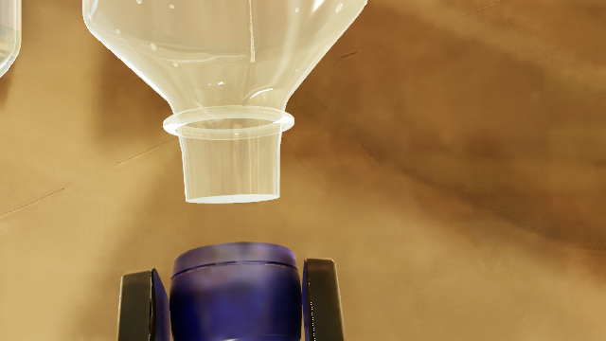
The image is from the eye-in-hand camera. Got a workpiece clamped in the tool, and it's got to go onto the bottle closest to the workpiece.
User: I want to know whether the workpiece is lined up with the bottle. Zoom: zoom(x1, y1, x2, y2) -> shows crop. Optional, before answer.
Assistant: zoom(130, 91, 380, 341)
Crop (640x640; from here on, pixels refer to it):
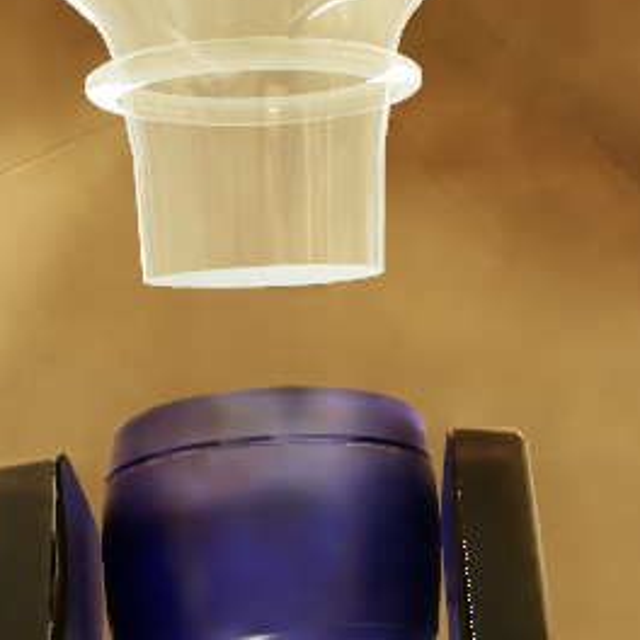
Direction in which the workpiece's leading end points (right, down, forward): [-0.09, -0.92, 0.39]
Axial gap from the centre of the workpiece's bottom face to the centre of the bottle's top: 14.3 mm
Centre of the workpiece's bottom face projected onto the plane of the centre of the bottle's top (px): [262, 279]
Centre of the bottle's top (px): [265, 277]
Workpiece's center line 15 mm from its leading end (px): [276, 589]
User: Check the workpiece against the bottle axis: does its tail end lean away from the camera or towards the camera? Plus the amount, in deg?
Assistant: Towards, 16°
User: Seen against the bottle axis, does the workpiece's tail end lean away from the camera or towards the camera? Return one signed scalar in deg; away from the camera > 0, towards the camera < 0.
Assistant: -16
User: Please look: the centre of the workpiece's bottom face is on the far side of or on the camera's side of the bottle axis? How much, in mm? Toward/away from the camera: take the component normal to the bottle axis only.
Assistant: Can't tell exactly from this view: probably between 4.0 mm to the camera's side and 8.0 mm to the far side. A closer look or another angle would help.
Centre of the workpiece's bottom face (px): [269, 429]
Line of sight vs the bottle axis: 85°
